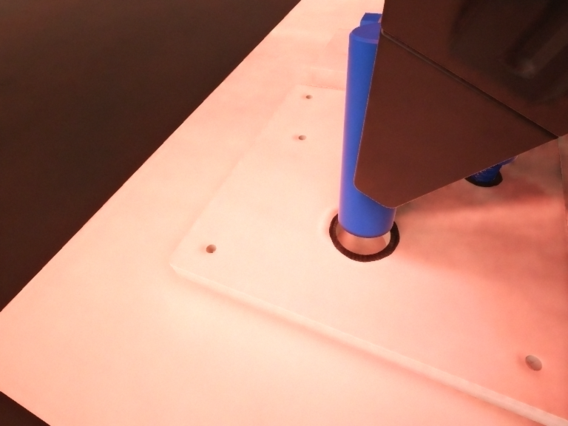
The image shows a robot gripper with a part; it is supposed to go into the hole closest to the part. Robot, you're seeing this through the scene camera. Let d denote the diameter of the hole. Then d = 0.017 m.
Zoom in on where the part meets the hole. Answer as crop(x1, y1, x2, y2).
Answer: crop(320, 180, 440, 300)
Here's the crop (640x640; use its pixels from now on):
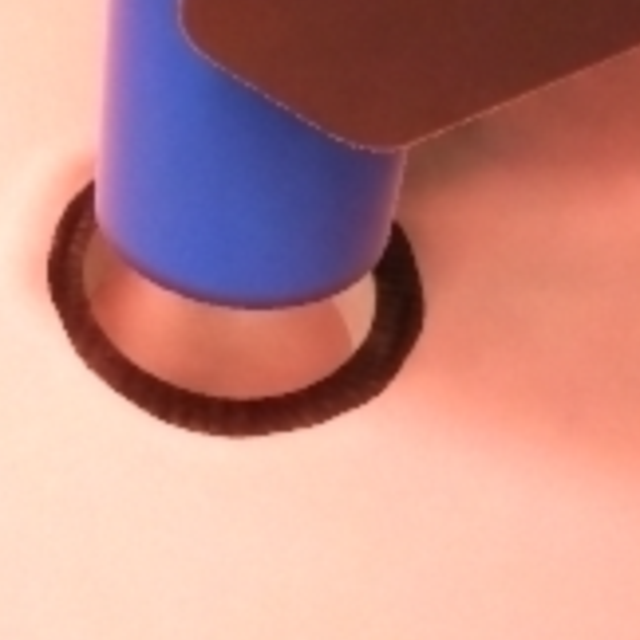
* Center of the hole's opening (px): [228, 275]
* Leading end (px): [239, 214]
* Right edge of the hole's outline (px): [377, 303]
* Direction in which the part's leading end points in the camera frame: [0.07, 0.75, 0.66]
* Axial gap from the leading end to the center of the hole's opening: 8.7 mm
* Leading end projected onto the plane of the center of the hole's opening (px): [222, 301]
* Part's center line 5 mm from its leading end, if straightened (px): [249, 157]
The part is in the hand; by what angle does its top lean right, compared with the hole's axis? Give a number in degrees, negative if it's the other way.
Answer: -2
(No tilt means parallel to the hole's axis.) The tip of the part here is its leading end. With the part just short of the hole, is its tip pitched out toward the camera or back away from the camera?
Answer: Out toward the camera
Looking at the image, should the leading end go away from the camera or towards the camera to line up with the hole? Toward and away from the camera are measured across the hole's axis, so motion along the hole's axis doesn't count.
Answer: Away
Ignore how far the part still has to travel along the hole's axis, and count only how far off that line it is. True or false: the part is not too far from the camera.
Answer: True
